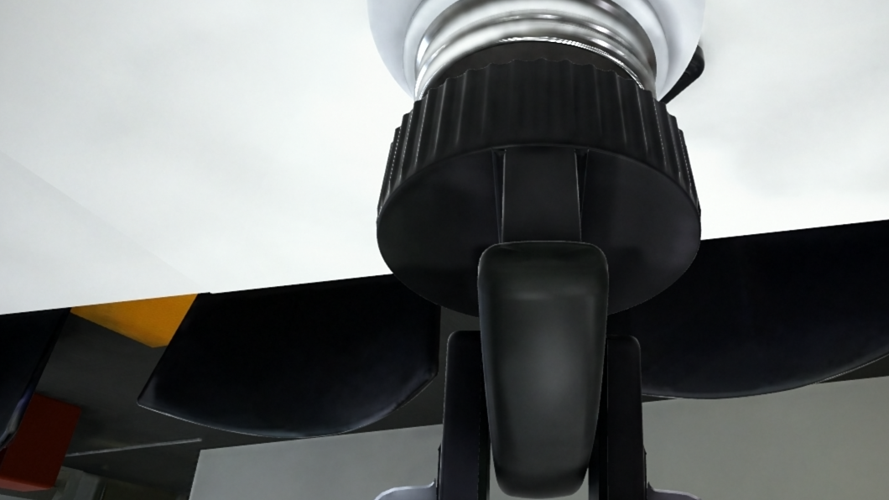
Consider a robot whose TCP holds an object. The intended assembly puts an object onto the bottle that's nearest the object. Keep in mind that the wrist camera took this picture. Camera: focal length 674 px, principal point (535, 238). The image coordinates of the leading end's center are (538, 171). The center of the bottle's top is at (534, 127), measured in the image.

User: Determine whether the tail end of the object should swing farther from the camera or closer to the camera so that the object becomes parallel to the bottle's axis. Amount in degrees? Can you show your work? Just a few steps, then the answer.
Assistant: If it were straight, the object would be seen about 54° from end-on
It's seen about 50° from end-on
Its tail end leans 54 - 50 = 4° closer to the camera, so its leading end points farther from the camera
So: 4° farther

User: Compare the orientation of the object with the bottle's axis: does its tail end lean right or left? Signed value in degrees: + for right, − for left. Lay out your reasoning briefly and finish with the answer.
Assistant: Leading end at (538, 171)
50 mm back along its center line: (540, 373)
If it were straight, that would be at (537, 379)
The difference has a component of 2.5 px right
At about 5.19 px/mm, that's 2.5 / 5.19 = 0.5 mm
Its tail end leans asin(0.5 / 50) = 1° that way, so its leading end points left
So: 1

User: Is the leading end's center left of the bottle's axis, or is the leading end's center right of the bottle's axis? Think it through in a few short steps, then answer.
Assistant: Leading end at (538, 171), bottle at (534, 127)
Gap along the axis ≈ 13.5 mm
Pushed straight on, it lands at (538, 126)
Its miss has a component of 3.9 px right
Scale that way ≈ 4.12 px/mm
Offset = 3.9 / 4.12 = 0.9 mm
So: Right

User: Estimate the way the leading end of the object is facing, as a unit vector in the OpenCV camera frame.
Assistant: [0.00, -0.83, 0.56]

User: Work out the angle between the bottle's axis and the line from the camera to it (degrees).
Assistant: 50
